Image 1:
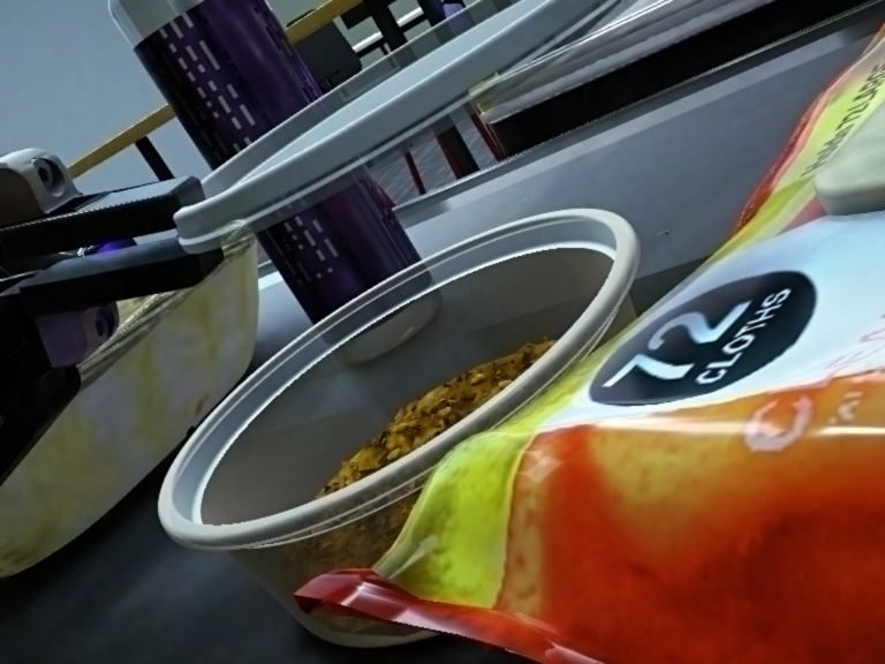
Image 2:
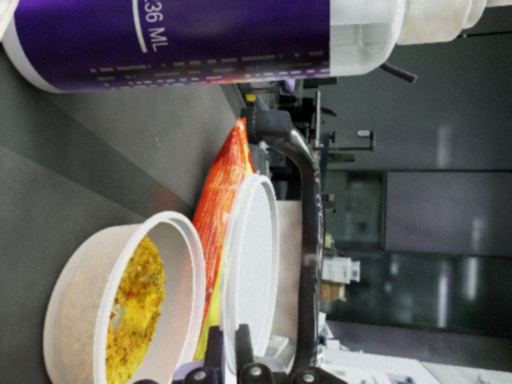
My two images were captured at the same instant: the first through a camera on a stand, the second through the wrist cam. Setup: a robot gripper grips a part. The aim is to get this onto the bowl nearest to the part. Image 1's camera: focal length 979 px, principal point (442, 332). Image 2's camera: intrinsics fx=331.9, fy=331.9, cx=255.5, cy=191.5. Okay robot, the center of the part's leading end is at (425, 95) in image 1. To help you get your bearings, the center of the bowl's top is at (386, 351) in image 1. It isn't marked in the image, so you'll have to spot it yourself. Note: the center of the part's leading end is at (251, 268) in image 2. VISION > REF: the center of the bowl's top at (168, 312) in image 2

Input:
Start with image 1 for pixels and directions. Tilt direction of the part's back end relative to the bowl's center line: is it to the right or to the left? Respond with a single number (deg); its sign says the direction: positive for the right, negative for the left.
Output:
-1

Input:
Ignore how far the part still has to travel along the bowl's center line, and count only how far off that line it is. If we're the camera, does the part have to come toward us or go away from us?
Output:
toward us

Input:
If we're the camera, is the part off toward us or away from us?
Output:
away from us

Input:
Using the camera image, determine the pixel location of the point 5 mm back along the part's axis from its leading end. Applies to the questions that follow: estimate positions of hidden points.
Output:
(413, 74)

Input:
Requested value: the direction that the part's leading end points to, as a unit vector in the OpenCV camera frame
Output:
[0.50, 0.81, 0.31]

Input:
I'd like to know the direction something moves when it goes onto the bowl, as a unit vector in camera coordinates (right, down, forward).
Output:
[0.50, 0.81, 0.31]

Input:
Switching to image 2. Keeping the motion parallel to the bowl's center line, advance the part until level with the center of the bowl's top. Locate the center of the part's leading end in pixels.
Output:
(191, 264)

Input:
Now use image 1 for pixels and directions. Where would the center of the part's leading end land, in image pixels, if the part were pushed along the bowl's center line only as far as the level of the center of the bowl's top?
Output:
(516, 255)
